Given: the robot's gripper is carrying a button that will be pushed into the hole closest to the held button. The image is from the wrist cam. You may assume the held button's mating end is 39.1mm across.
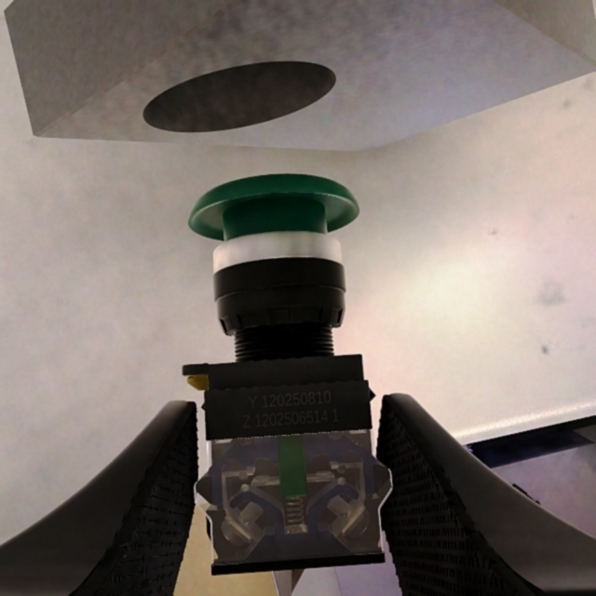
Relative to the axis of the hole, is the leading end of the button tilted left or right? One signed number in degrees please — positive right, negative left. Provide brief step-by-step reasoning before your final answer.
Leading end at (274, 196)
50 mm back along its center line: (288, 417)
If it were straight, that would be at (319, 406)
The difference has a component of 32.0 px left
At about 4.43 px/mm, that's 32.0 / 4.43 = 7.2 mm
Its tail end leans asin(7.2 / 50) = 8° that way, so its leading end points right
Final answer: 8
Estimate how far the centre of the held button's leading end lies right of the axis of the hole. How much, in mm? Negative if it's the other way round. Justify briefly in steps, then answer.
Leading end at (274, 196), hole at (241, 101)
Gap along the axis ≈ 21.8 mm
Pushed straight in, it lands at (254, 102)
Its miss has a component of 13.0 px right
Scale that way ≈ 4.42 px/mm
Offset = 13.0 / 4.42 = 2.9 mm
Final answer: 2.9
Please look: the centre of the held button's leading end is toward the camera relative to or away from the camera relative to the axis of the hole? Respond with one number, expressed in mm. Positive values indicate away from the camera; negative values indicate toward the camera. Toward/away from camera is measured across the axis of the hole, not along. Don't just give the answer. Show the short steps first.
Leading end at (274, 196), hole at (241, 101)
Gap along the axis ≈ 21.8 mm
Pushed straight in, it lands at (254, 102)
Its miss has a component of 3.3 px away from the camera
Scale that way ≈ 1.33 px/mm
Offset = 3.3 / 1.33 = 2.5 mm
Final answer: 2.5
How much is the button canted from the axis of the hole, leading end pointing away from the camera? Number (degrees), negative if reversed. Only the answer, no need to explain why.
12
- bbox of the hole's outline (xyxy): [142, 61, 335, 132]
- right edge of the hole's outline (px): (335, 81)
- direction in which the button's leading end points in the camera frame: [-0.07, -0.98, 0.16]
